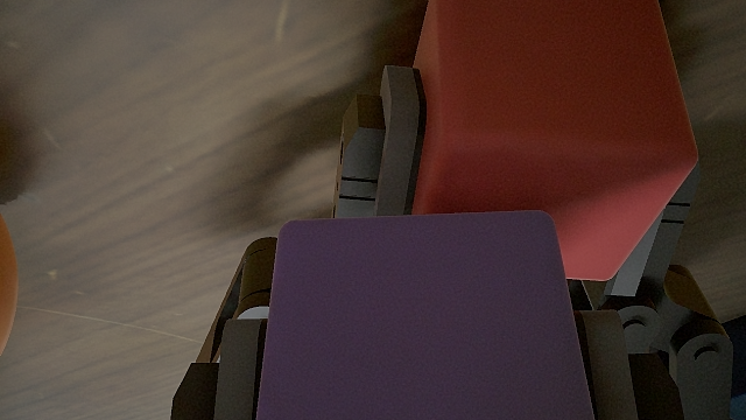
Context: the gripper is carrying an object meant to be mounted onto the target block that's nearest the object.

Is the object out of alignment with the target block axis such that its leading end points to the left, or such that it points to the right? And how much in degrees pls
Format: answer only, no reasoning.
1° left
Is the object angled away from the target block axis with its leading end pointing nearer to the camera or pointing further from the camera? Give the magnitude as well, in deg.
11° further
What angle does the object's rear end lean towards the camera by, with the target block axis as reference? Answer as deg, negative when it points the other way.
11
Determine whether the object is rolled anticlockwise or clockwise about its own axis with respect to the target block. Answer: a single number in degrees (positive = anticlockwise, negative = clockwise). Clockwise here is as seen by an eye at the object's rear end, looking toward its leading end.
10
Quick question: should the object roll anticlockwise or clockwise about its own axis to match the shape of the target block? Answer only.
Clockwise
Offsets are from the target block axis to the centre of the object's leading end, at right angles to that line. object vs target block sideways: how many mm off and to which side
22 mm, left
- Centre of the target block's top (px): (541, 222)
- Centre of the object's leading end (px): (418, 295)
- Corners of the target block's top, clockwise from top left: (449, 142), (702, 161), (613, 285), (409, 273)
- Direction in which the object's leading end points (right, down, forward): [0.01, -0.70, 0.71]
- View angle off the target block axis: 57°
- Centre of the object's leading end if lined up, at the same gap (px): (550, 292)
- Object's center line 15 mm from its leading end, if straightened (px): (420, 381)
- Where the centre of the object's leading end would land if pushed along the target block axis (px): (416, 227)
